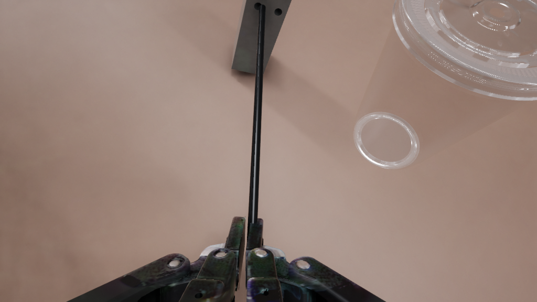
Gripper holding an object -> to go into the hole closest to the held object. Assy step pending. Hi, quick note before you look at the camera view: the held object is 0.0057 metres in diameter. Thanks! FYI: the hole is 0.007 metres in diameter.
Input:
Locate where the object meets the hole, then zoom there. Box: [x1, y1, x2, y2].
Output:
[200, 0, 300, 100]
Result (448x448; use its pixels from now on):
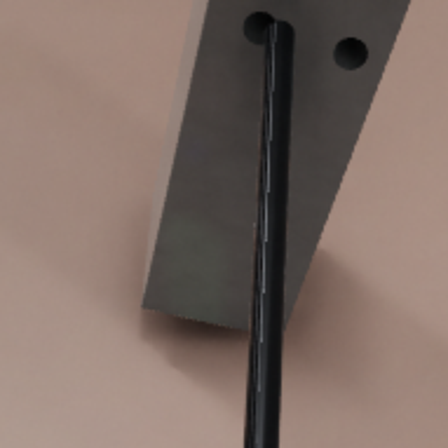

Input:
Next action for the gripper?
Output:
Swing the object's back end 4° toward the camera, pivoting on its leading end. Shift the object 4 mm left and 3 mm away from the camera. Then push it straight in.

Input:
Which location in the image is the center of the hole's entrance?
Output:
x=260, y=28

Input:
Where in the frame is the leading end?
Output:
x=279, y=33

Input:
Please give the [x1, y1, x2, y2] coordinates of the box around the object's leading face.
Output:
[264, 20, 294, 47]

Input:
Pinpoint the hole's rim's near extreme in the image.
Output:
x=261, y=11

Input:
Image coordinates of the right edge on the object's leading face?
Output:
x=295, y=34

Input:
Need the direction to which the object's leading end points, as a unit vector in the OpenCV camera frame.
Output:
[0.02, -0.93, 0.37]

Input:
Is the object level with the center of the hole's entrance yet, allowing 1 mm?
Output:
no

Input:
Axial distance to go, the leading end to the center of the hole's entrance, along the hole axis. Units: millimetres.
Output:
6 mm

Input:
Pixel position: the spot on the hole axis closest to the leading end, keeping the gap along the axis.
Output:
x=259, y=49

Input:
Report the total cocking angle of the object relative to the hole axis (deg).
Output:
4°
